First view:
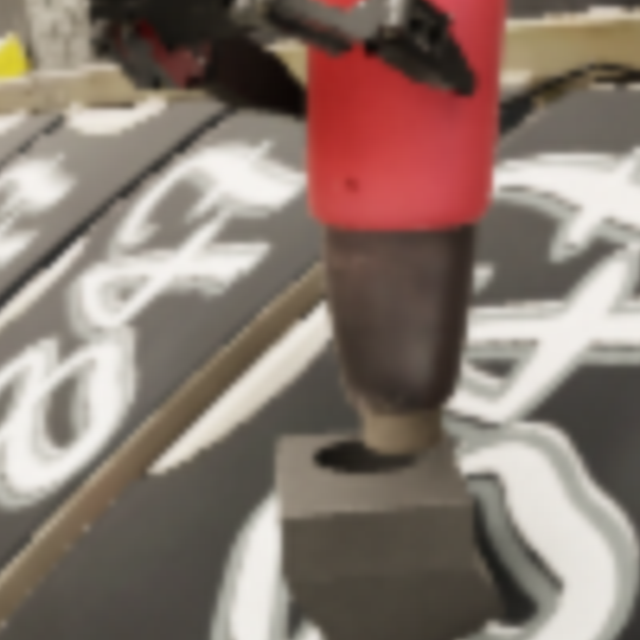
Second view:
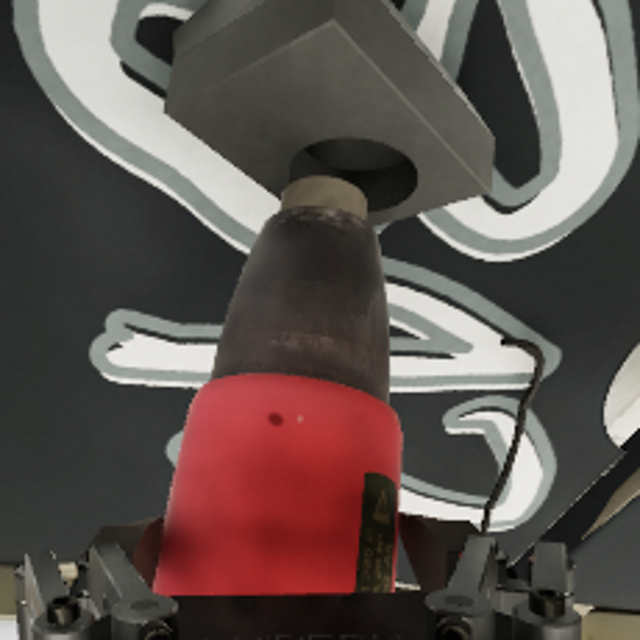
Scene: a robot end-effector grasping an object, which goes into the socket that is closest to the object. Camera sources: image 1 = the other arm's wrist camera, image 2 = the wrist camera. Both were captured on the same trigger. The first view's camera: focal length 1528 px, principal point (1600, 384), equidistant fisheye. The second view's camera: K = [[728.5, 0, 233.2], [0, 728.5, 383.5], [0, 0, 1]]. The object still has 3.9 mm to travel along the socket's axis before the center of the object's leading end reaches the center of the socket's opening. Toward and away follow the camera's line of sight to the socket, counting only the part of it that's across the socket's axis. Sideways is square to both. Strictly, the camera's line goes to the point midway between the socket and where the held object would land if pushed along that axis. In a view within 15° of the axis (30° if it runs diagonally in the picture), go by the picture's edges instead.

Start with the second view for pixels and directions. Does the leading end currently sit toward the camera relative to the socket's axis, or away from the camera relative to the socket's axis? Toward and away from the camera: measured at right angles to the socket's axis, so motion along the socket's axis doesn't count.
away
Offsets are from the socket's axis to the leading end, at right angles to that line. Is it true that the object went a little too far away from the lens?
Yes
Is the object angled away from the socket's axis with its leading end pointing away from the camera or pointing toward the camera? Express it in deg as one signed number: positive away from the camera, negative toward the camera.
1
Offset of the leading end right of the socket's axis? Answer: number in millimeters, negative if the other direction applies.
-9
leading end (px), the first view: (404, 440)
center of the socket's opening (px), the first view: (371, 454)
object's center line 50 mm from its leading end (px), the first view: (399, 304)
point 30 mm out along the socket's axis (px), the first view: (368, 372)
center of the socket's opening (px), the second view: (351, 178)
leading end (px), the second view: (324, 200)
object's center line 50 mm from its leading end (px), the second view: (307, 322)
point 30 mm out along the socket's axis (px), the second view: (342, 252)
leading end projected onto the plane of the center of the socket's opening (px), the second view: (325, 191)
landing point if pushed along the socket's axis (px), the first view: (404, 451)
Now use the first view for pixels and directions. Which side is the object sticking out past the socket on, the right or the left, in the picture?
right
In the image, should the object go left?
Yes
